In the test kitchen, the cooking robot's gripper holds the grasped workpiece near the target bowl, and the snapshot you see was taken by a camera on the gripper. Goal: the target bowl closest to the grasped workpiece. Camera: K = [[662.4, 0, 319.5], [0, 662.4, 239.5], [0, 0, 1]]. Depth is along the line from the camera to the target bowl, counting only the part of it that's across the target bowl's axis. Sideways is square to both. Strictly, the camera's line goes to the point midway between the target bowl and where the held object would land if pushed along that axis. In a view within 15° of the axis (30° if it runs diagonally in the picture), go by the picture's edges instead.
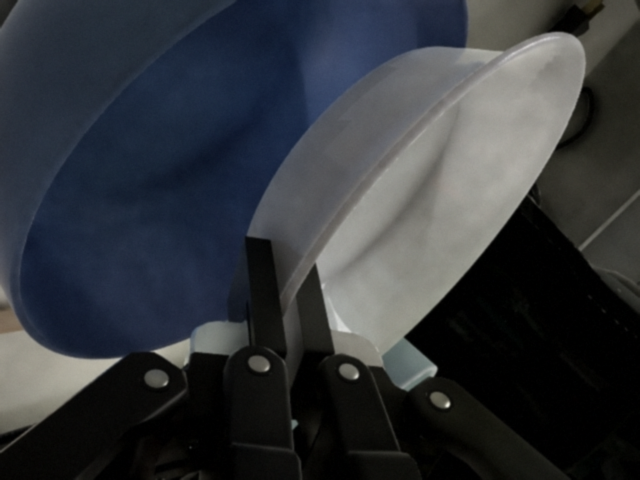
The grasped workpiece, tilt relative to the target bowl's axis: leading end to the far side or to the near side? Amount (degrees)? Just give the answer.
2° to the far side

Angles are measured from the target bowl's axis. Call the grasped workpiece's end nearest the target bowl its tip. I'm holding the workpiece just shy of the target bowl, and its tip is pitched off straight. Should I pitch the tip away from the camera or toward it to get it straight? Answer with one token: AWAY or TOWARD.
TOWARD

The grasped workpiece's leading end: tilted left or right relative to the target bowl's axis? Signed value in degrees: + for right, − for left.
-6

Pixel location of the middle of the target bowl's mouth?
[270, 187]

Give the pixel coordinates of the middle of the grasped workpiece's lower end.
[354, 179]

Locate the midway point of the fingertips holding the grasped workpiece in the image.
[268, 274]

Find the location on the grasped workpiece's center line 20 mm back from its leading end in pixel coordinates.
[400, 218]

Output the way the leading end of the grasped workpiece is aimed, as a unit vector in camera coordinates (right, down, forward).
[-0.69, -0.62, 0.38]

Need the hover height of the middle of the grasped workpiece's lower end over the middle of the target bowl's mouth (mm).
17.9

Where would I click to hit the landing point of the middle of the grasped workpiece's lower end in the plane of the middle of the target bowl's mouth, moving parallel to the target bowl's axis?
[319, 142]
